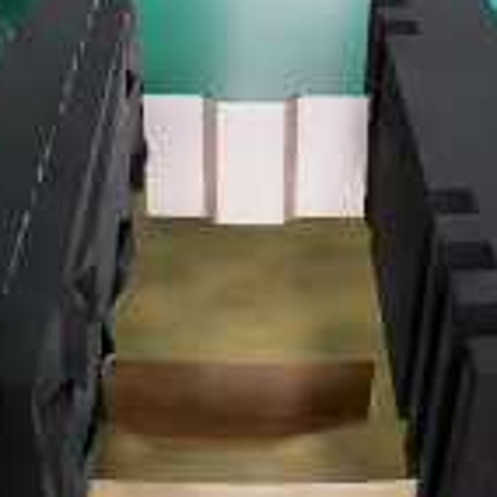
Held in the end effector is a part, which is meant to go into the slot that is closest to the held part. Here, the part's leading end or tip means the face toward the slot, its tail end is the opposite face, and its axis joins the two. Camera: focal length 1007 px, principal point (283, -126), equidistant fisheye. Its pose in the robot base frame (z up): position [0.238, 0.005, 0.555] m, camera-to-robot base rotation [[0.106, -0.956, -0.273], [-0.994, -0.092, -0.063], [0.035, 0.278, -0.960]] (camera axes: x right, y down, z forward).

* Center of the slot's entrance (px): (224, 402)
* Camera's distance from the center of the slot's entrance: 7.7 cm
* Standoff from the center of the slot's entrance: 12.2 mm
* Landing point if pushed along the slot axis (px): (258, 334)

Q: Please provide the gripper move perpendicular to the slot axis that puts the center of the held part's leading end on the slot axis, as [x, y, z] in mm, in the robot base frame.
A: [-0.2, 2.6, 7.7]

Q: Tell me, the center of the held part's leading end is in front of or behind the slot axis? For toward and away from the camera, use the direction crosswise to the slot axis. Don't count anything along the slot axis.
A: Behind

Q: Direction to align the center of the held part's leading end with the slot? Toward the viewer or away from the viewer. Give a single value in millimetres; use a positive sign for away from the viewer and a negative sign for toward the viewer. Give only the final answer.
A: -7.7

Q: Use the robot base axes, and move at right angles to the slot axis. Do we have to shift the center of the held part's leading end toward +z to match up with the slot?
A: Yes

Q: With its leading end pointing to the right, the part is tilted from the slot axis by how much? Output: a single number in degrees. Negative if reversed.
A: 0.0

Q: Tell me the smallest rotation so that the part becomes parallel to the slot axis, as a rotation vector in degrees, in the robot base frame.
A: [0, 0, 0]

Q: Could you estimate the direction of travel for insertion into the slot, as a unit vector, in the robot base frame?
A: [-1.00, -0.08, 0.00]
